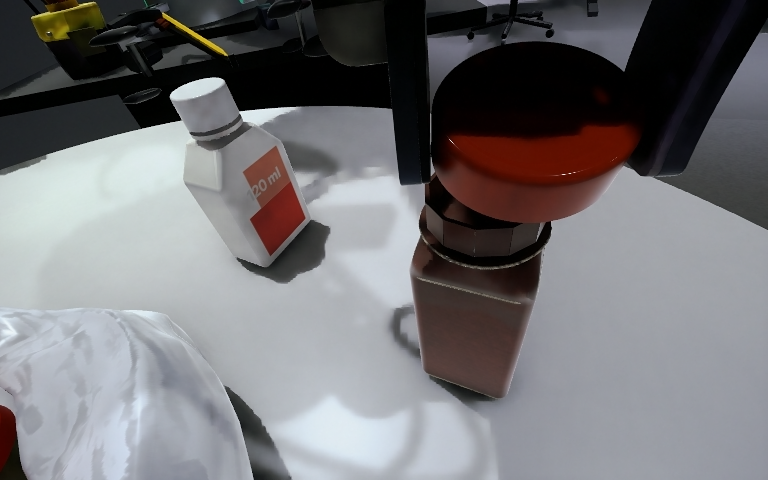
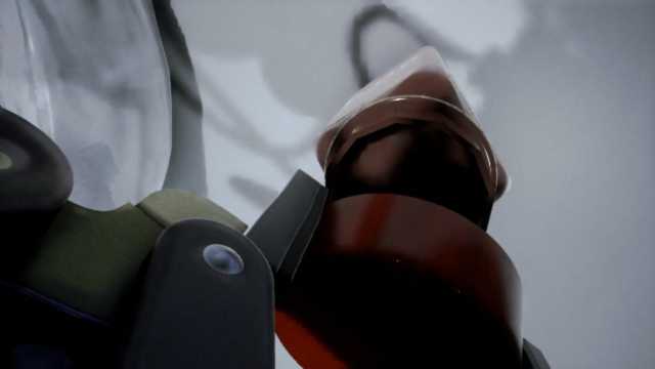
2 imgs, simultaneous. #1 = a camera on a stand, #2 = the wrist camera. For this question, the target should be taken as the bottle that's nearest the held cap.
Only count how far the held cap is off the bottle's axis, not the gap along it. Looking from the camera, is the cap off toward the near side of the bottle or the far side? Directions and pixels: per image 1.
Near side
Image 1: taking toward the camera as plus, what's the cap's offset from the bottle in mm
+6.9 mm
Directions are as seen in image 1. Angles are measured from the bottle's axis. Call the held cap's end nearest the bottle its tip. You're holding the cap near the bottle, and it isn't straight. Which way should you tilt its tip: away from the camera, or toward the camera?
toward
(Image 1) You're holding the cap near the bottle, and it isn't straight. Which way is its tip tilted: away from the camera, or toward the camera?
away
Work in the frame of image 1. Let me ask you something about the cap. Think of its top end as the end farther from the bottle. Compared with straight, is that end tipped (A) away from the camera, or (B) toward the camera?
B
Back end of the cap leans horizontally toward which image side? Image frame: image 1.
Right
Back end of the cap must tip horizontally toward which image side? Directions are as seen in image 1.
Left
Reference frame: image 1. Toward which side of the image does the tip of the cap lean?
Left
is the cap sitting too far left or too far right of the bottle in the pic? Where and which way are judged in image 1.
too far right
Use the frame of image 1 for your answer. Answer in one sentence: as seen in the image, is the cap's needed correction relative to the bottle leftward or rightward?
Its needed correction is leftward.
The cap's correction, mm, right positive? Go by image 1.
-7.8 mm
